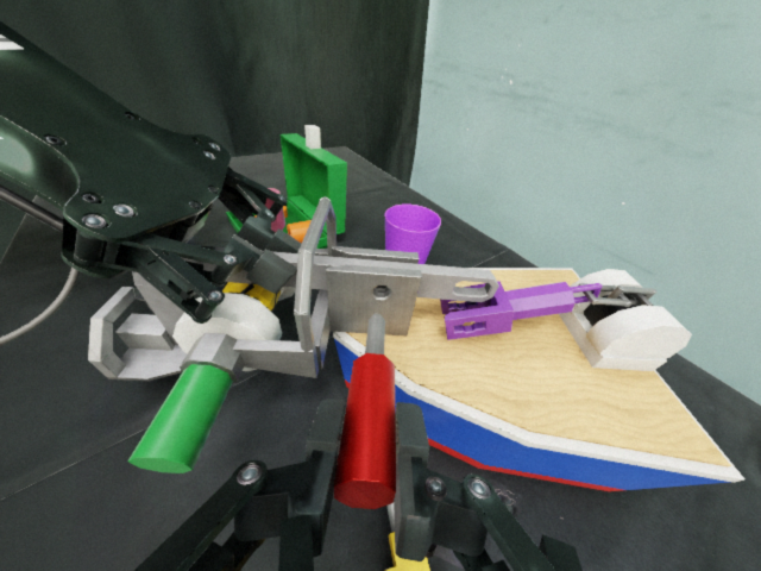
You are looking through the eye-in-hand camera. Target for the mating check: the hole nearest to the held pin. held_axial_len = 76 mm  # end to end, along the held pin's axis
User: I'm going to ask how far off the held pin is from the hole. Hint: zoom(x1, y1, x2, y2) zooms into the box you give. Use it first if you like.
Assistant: zoom(320, 280, 440, 400)
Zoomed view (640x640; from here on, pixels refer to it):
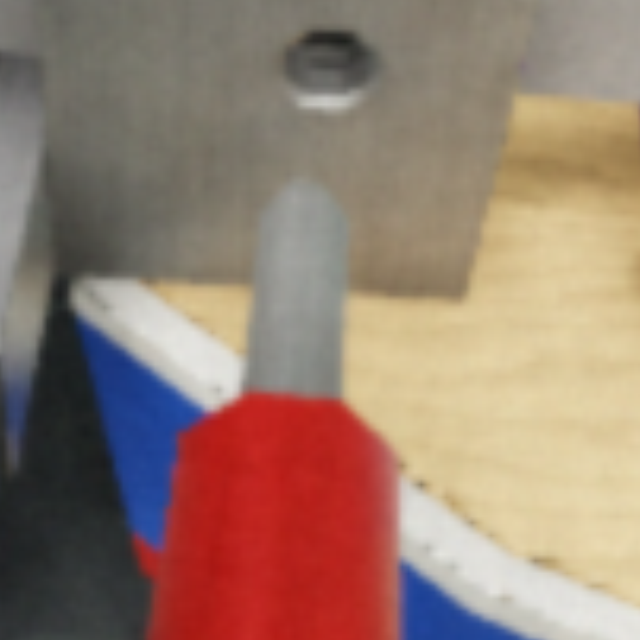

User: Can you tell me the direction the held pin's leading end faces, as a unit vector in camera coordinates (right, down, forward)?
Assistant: [0.03, -0.51, 0.86]

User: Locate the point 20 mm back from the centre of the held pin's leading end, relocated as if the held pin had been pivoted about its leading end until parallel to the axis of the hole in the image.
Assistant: (298, 378)

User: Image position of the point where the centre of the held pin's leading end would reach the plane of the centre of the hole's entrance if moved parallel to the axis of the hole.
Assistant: (310, 68)

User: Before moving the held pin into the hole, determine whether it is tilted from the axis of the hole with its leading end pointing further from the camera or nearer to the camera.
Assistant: Further

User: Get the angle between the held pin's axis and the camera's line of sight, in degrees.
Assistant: 37

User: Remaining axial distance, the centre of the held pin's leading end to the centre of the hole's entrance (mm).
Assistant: 17.4 mm

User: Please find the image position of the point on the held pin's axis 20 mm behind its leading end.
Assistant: (294, 345)

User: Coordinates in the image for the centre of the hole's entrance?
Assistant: (329, 70)

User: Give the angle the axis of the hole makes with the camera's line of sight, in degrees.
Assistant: 44

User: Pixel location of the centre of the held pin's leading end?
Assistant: (305, 196)

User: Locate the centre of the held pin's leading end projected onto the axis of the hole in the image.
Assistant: (325, 198)

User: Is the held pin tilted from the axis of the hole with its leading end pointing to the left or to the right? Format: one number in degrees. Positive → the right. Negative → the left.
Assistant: 1

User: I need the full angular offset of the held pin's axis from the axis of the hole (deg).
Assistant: 12
